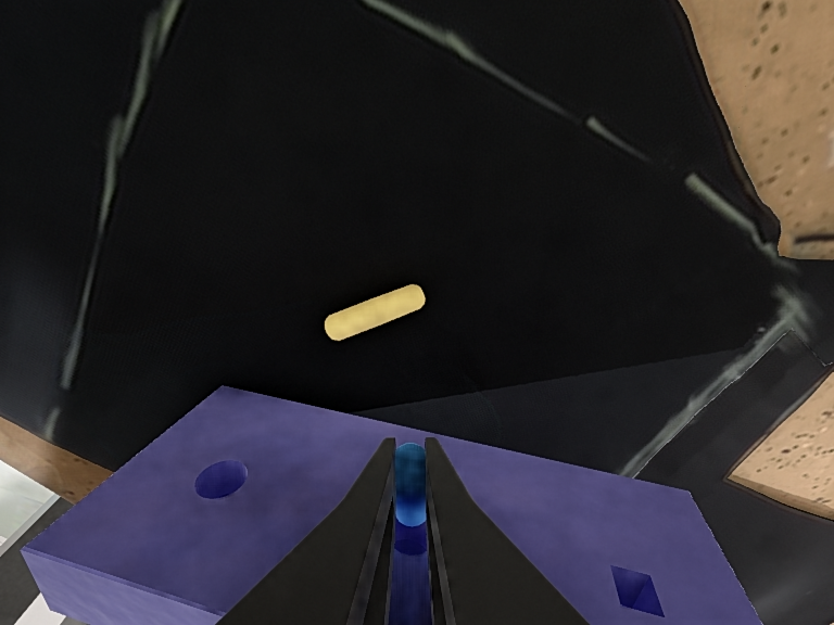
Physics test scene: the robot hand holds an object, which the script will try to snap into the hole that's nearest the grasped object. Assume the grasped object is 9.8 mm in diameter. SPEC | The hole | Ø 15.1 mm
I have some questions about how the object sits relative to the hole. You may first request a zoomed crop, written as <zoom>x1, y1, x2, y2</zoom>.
<zoom>300, 420, 470, 590</zoom>
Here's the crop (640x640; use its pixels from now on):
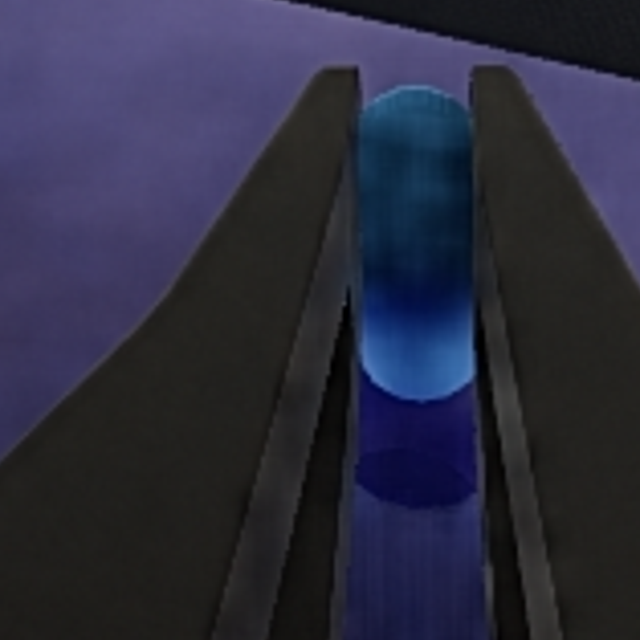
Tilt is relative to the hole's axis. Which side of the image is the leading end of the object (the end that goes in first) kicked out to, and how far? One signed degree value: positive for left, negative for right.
-7.1°
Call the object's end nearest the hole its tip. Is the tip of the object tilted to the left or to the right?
The tip is tilted to the right.
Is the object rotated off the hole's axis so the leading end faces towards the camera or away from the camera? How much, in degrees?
1.8 degrees away
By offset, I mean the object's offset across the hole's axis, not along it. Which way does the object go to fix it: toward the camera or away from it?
Toward the camera, 3 mm.
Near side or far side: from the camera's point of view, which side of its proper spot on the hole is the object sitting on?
Far side
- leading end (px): (423, 357)
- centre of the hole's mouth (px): (418, 411)
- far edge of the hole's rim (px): (430, 326)
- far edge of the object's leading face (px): (430, 304)
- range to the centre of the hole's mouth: 12.7 cm
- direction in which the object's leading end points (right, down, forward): [0.03, 0.91, 0.42]
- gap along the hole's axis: 2 mm
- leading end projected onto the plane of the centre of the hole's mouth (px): (420, 377)
